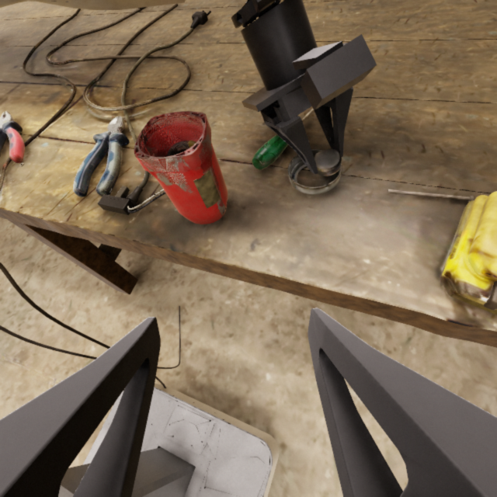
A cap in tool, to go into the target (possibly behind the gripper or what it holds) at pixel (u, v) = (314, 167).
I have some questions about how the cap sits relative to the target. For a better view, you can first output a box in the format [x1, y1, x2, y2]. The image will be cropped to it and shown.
[260, 130, 410, 280]
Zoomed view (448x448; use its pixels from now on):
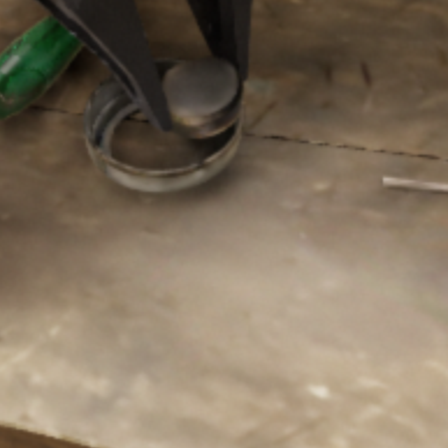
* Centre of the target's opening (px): [162, 112]
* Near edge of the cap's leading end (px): [199, 138]
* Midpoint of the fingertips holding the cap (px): [199, 103]
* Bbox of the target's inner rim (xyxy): [88, 60, 240, 169]
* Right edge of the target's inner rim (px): [240, 112]
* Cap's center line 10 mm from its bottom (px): [198, 88]
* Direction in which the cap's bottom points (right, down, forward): [0.31, 0.39, 0.86]
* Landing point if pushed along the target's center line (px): [200, 114]
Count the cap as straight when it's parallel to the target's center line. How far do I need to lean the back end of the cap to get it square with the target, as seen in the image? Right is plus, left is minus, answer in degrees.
7°
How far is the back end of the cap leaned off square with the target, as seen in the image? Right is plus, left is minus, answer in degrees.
-7°
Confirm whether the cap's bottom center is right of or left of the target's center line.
Right
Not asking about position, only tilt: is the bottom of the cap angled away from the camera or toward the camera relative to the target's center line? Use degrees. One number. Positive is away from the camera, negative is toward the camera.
6
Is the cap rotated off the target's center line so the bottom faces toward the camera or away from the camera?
Away
